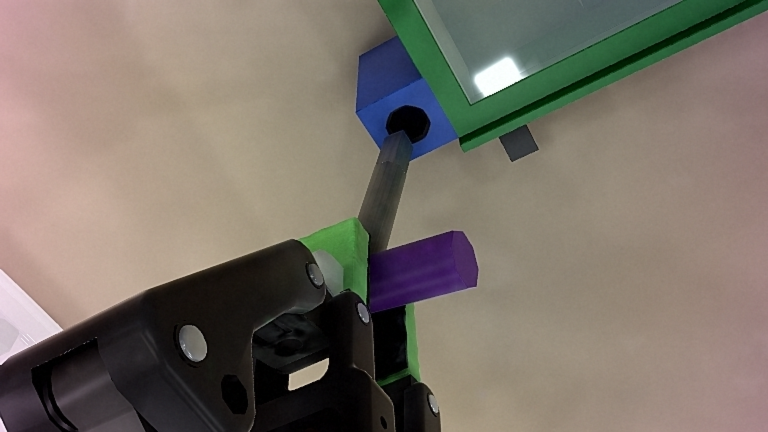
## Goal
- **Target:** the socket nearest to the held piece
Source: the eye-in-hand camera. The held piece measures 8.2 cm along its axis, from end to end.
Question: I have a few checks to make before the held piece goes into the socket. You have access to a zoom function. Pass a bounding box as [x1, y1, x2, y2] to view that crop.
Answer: [340, 90, 460, 210]
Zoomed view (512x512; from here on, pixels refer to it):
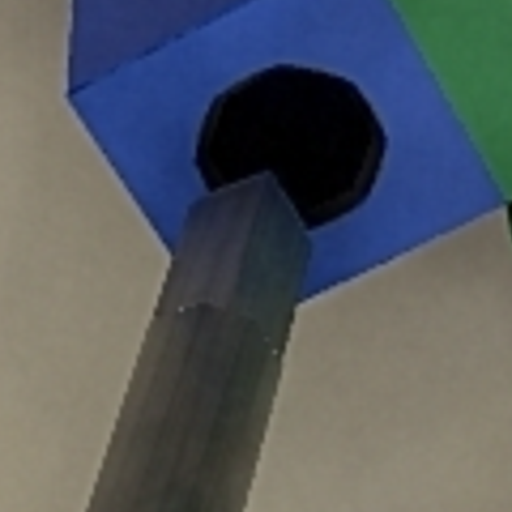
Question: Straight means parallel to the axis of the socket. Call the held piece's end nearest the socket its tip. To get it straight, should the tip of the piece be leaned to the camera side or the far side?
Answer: Lean it 4° to the far side.
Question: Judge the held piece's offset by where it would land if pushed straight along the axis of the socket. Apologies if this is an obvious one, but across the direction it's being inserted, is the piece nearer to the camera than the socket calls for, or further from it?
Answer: further
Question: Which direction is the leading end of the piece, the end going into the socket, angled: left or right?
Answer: right
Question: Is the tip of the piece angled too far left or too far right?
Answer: Too far right
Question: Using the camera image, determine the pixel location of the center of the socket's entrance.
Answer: (290, 150)
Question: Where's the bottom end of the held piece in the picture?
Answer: (256, 207)
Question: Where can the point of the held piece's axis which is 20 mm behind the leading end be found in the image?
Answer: (213, 350)
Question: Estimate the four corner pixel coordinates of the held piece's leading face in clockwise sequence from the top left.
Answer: (200, 189), (272, 161), (312, 226), (241, 252)
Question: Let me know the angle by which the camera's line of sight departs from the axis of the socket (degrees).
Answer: 29
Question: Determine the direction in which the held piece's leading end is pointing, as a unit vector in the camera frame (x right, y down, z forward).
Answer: [0.19, -0.65, 0.74]
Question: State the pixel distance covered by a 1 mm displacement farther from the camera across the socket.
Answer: 10.4
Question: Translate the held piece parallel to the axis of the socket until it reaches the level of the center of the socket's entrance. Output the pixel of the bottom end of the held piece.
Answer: (255, 184)
